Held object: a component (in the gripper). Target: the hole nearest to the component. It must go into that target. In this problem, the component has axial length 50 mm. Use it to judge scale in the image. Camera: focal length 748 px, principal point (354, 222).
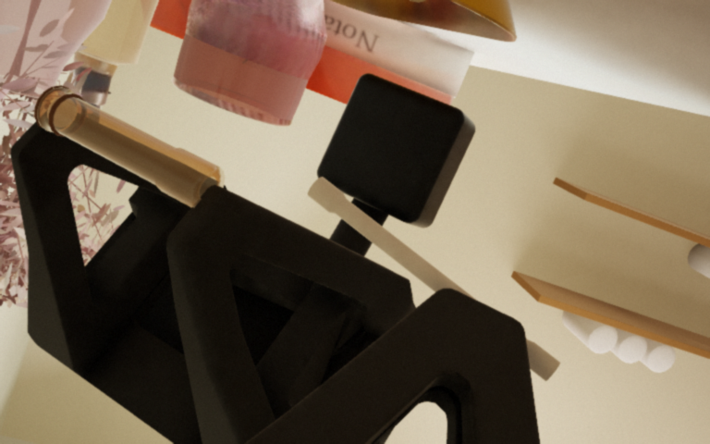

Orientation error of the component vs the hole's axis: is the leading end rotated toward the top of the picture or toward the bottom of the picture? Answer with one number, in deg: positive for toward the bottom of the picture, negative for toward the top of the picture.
-14.4
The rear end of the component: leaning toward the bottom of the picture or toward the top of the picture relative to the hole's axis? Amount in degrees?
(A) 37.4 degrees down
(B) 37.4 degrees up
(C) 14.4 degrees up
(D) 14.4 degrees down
D
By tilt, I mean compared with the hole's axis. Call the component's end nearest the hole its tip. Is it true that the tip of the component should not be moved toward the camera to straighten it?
Yes
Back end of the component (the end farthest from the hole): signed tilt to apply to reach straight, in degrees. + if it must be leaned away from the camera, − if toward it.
-11.0°
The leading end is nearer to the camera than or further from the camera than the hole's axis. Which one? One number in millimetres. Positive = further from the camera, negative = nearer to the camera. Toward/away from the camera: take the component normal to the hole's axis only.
-1.6
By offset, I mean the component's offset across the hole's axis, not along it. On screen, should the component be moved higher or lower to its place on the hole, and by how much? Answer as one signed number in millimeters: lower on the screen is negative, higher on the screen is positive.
-8.0 mm
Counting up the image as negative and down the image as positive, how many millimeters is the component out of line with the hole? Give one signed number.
-8.0 mm
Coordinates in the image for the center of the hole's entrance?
(207, 188)
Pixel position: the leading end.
(314, 185)
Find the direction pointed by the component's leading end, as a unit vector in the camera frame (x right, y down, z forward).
[-0.77, -0.60, 0.22]
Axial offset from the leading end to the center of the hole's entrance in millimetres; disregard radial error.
21.4 mm
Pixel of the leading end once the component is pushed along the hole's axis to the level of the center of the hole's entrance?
(220, 146)
